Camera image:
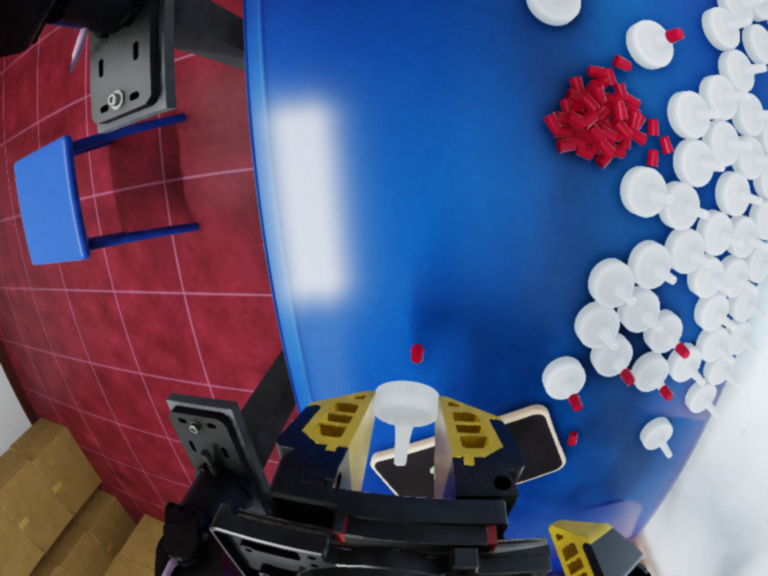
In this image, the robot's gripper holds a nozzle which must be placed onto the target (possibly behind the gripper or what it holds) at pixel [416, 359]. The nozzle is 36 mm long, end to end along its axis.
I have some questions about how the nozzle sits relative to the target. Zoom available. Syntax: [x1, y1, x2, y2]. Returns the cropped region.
[330, 320, 480, 470]
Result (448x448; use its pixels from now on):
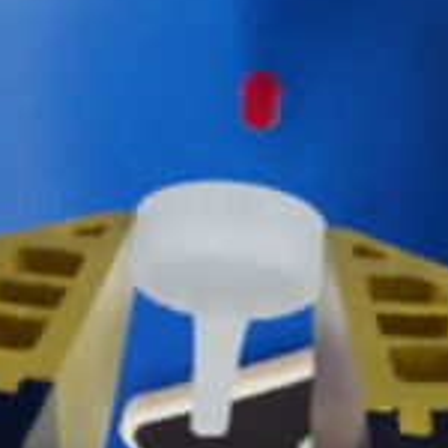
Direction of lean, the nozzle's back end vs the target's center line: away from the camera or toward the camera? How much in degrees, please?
Away, 26°
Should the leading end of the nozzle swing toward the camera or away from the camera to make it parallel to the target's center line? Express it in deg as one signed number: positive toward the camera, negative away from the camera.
-26
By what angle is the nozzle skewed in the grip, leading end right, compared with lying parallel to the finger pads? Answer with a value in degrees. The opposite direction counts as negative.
1
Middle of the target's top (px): [259, 117]
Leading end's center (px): [230, 225]
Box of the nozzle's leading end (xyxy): [134, 180, 326, 264]
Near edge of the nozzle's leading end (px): [234, 181]
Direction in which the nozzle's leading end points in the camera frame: [0.12, -0.74, 0.66]
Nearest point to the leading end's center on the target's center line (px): [249, 229]
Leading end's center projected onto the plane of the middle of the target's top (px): [243, 114]
